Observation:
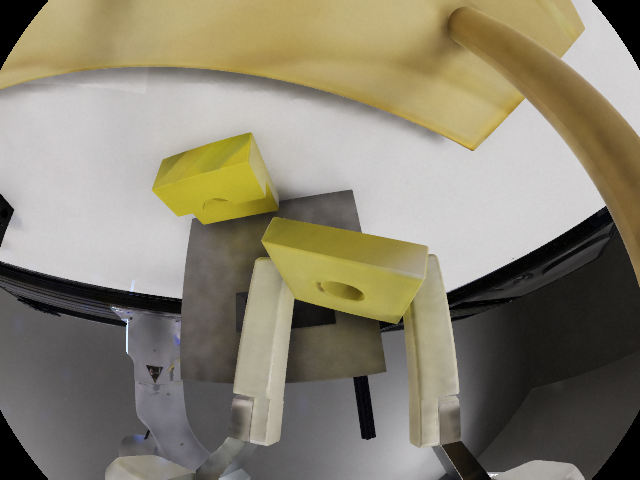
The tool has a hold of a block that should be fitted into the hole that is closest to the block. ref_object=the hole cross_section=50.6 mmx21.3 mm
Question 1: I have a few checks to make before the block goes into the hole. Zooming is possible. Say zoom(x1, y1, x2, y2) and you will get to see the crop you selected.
zoom(210, 120, 540, 450)
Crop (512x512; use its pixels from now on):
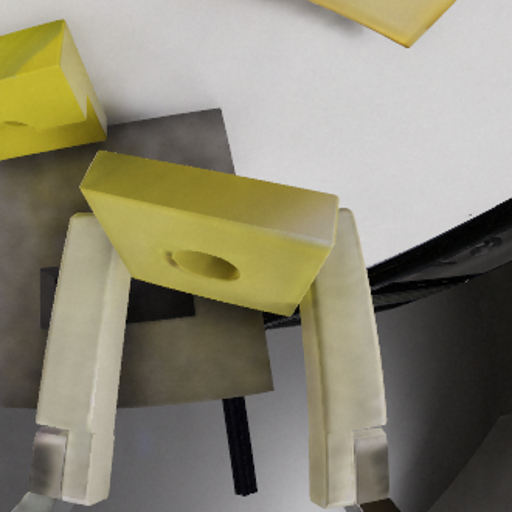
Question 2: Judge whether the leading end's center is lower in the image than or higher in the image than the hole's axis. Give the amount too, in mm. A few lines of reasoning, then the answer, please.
Leading end at (217, 267), hole at (112, 292)
Gap along the axis ≈ 2.8 mm
Pushed straight in, it lands at (217, 270)
Its miss has a component of 19.5 px up in the image
Scale that way ≈ 3.09 px/mm
Offset = 19.5 / 3.09 = 6.3 mm
=> Higher, 6.3 mm
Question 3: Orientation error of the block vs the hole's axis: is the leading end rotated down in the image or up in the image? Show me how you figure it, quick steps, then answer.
Leading end at (217, 267)
50 mm back along its center line: (212, 172)
If it were straight, that would be at (215, 199)
The difference has a component of 28.2 px up in the image
At about 4.72 px/mm, that's 28.2 / 4.72 = 6.0 mm
Its back end leans asin(6.0 / 50) = 7° that way, so its leading end points down in the image
=> Down
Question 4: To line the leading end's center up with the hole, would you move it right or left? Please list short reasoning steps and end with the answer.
Leading end at (217, 267), hole at (112, 292)
Gap along the axis ≈ 2.8 mm
Pushed straight in, it lands at (217, 270)
Its miss has a component of 106.1 px right
Scale that way ≈ 3.17 px/mm
Offset = 106.1 / 3.17 = 33.5 mm
=> Left
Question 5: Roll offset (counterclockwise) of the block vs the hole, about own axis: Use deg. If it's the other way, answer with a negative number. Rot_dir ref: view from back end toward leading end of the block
-23
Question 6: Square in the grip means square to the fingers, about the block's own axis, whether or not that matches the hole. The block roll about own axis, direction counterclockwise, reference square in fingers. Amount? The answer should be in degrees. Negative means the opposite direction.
-16
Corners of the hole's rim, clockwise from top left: (40, 268), (187, 250), (195, 315), (40, 329)
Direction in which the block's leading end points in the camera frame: [0.12, 0.55, 0.82]
